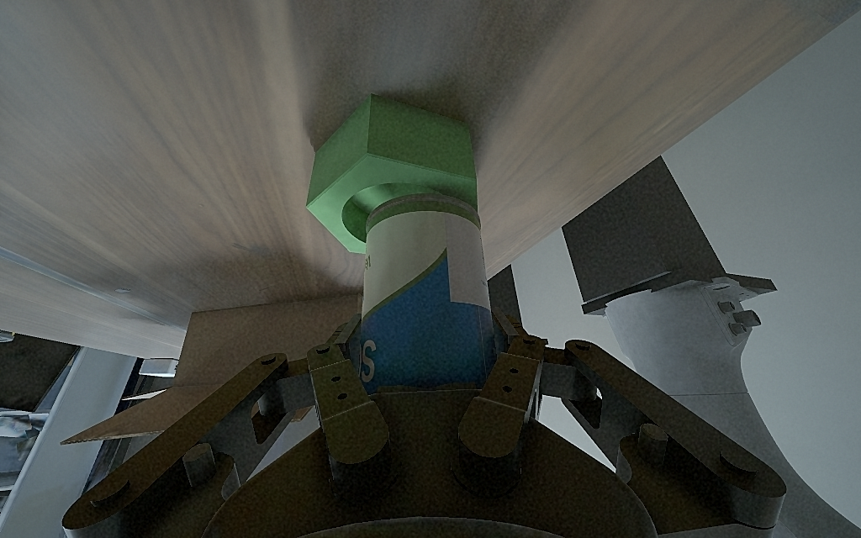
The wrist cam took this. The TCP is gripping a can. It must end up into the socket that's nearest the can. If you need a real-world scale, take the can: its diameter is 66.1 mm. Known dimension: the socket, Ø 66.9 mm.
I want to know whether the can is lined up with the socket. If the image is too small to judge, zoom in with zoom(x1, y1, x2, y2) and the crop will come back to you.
zoom(310, 80, 630, 400)
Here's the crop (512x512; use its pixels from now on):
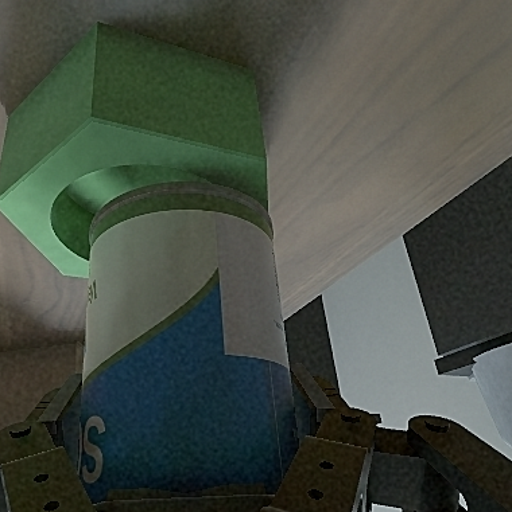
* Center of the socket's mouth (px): [145, 229]
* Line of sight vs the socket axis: 56°
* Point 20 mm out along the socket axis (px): [145, 277]
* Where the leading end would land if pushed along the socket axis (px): [181, 230]
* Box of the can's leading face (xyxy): [90, 180, 272, 278]
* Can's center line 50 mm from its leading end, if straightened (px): [187, 370]
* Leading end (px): [181, 238]
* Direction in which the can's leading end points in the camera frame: [-0.04, -0.92, 0.38]
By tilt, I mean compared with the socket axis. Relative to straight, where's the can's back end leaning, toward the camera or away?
It's leaning away from the camera.
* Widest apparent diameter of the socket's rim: 186 px
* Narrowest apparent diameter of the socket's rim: 108 px
